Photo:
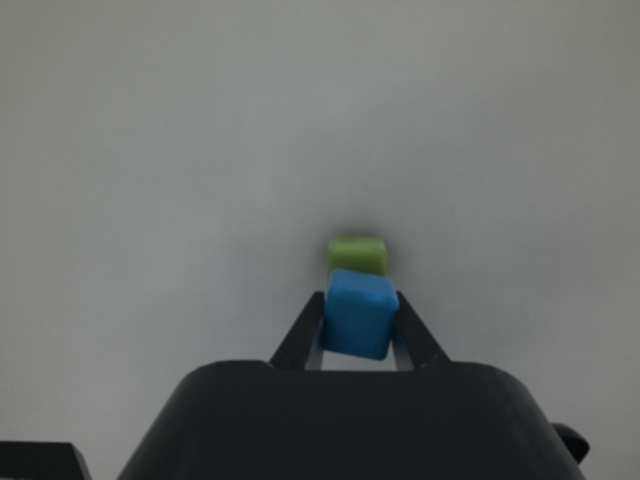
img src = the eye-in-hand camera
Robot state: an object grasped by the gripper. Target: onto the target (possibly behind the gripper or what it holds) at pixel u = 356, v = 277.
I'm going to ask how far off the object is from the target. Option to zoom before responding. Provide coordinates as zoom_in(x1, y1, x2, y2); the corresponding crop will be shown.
zoom_in(290, 220, 420, 350)
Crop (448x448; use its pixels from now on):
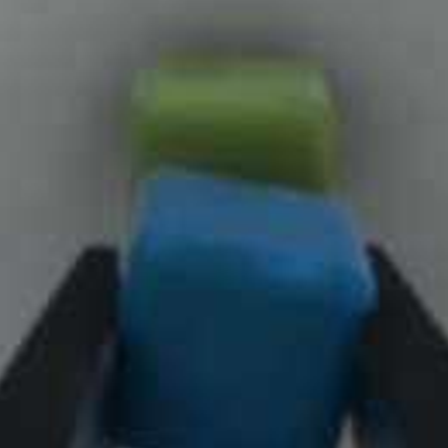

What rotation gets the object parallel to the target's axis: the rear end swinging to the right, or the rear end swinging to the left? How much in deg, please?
0.4° right

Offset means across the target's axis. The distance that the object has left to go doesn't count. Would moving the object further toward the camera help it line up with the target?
Yes

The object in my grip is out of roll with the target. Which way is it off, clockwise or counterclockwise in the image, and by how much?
Clockwise, by 9.2°.

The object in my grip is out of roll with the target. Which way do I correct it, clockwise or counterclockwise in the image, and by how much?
Counterclockwise, by 9.2°.

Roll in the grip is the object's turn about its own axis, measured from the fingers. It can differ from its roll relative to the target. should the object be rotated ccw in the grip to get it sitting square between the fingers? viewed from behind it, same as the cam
yes
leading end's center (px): (230, 273)
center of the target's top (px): (229, 197)
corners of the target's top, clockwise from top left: (133, 103), (330, 108), (322, 288), (131, 282)
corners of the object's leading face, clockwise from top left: (146, 160), (353, 198), (312, 383), (112, 345)
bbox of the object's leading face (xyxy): [112, 160, 353, 383]
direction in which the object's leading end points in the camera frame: [0.08, -0.24, 0.97]
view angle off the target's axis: 19.4°
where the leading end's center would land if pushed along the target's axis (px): (229, 243)
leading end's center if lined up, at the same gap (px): (230, 225)
